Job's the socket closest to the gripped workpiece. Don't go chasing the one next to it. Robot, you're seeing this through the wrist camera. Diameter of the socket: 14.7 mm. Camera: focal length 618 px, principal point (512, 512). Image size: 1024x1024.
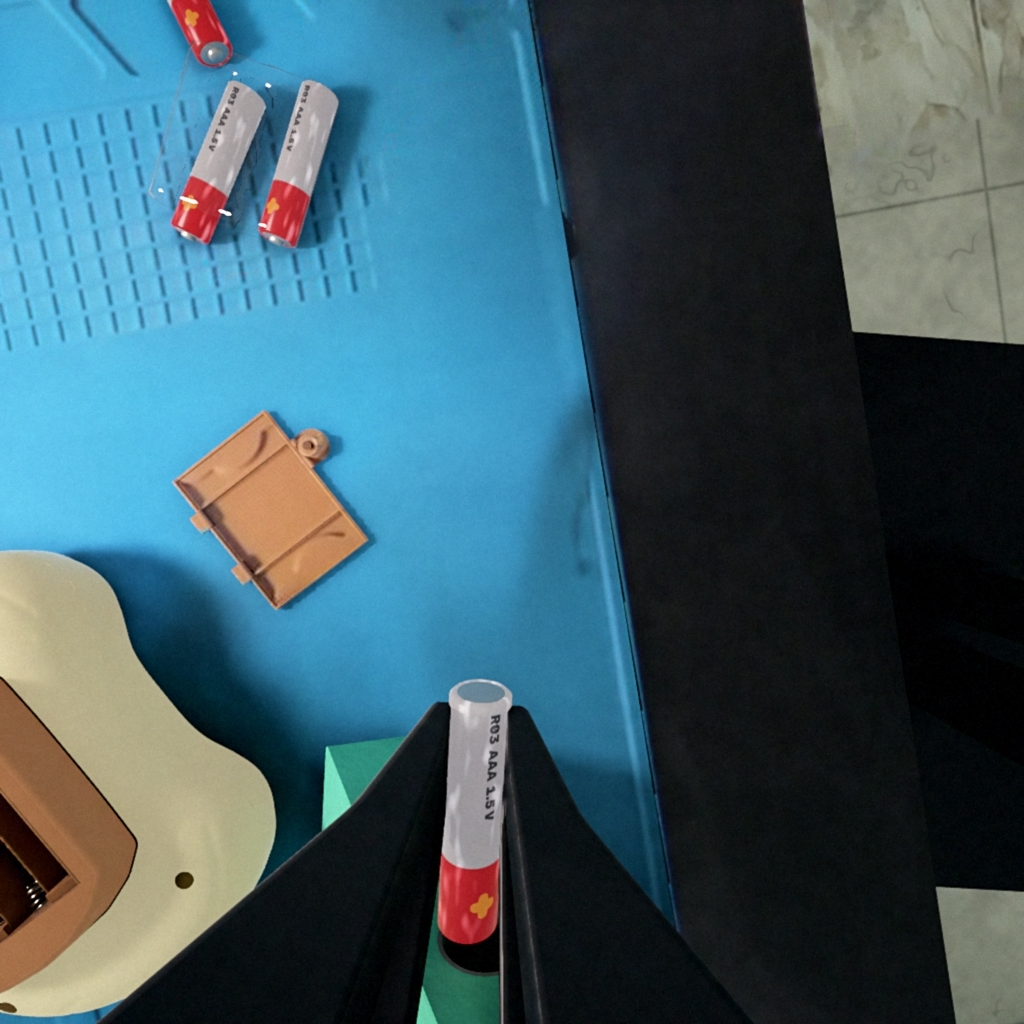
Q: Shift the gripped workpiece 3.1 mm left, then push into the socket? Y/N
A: No. That move goes the wrong way. Swing the gripped workpiece's tail end 5 degrees away from the camera, pivoting on its leading end. Shift the gripped workpiece 3.1 mm right. Then slide it straight in.
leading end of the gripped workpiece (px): (466, 927)
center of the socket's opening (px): (483, 938)
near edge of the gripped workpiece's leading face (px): (464, 951)
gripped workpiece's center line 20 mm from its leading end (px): (473, 823)
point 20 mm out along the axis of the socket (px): (491, 829)
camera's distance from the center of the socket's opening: 13.3 cm
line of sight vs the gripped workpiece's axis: 47 degrees
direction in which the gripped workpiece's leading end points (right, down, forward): [-0.06, 0.99, 0.15]
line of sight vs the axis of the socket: 52 degrees
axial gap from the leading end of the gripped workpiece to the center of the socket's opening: 2.1 mm
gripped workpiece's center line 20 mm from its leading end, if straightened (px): (473, 817)
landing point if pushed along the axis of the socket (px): (466, 938)
